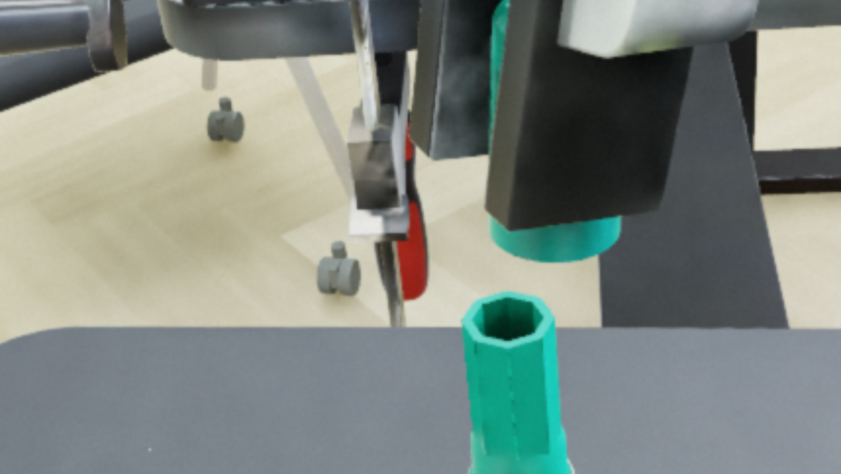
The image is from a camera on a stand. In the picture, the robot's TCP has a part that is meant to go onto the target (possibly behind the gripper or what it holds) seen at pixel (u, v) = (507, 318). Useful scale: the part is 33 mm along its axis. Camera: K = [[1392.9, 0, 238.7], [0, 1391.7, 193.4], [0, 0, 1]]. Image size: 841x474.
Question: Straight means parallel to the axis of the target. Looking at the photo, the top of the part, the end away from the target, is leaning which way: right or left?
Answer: right
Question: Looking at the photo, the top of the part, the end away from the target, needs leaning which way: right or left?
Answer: left
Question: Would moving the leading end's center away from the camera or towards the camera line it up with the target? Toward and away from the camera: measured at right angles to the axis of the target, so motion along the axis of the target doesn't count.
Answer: away
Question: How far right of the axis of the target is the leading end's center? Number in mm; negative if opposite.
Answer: 6.9
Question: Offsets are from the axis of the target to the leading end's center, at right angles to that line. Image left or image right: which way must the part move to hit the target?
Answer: Image left
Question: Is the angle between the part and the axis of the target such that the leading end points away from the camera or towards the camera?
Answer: towards
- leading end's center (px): [552, 228]
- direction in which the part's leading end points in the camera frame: [0.11, 0.86, 0.49]
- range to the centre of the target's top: 20.3 cm
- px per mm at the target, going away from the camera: 4.4
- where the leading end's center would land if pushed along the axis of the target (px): [558, 329]
